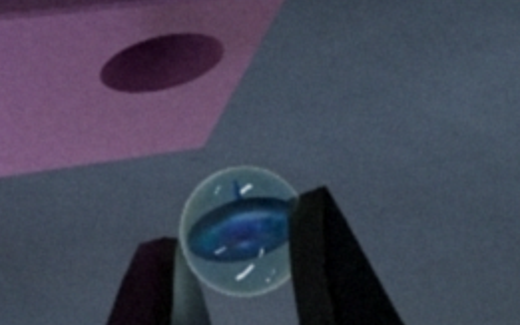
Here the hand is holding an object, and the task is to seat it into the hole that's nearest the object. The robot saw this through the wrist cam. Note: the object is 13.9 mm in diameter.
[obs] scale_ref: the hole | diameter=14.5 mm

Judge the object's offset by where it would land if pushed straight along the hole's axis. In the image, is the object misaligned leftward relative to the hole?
No
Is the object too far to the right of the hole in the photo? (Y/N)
Y
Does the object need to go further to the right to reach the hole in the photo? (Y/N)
N
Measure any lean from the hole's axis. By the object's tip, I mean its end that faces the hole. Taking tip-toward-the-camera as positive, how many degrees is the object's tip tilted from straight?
-16 degrees
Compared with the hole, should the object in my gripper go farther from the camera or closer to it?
It should go closer to the camera.
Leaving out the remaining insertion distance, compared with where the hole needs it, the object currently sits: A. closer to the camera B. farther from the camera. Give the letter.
B
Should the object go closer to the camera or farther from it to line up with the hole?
Closer
